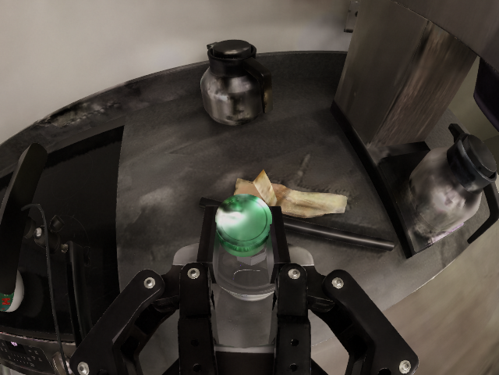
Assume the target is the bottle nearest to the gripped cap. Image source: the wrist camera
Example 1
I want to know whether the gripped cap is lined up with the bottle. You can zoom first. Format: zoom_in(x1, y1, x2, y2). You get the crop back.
zoom_in(180, 190, 290, 300)
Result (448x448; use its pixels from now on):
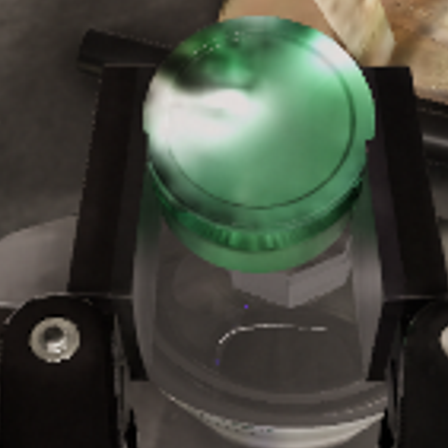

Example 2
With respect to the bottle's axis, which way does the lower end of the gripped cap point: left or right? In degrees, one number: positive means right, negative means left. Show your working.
Lower end at [256, 171]
10 mm back along its center line: [256, 145]
If it were straight, that would be at [254, 146]
The difference has a component of 1.9 px right
At about 7.43 px/mm, that's 1.9 / 7.43 = 0.3 mm
Its top leans asin(0.3 / 10) = 2° that way, so its lower end points left
Final answer: -2

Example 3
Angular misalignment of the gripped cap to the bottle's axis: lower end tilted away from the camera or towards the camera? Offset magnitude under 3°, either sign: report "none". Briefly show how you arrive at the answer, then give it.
Lower end at [256, 171]
10 mm back along its center line: [256, 145]
If it were straight, that would be at [254, 146]
The difference has a component of 0.4 px away from the camera
At about 6.88 px/mm, that's 0.4 / 6.88 = 0.1 mm
Its top leans asin(0.1 / 10) = 1° that way, so its lower end points towards the camera
Final answer: none

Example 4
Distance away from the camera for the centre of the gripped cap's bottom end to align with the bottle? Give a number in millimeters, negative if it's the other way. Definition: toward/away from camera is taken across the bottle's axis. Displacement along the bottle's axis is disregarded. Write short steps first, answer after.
Lower end at [256, 171], bottle at [288, 204]
Gap along the axis ≈ 6.6 mm
Pushed straight on, it lands at [258, 186]
Its miss has a component of 19.1 px away from the camera
Scale that way ≈ 6.25 px/mm
Offset = 19.1 / 6.25 = 3.1 mm
Final answer: -3.1

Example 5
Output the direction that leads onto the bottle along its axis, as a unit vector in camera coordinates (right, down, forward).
[0.00, 0.52, 0.85]

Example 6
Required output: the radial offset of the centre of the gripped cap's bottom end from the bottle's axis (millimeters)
5.4 mm
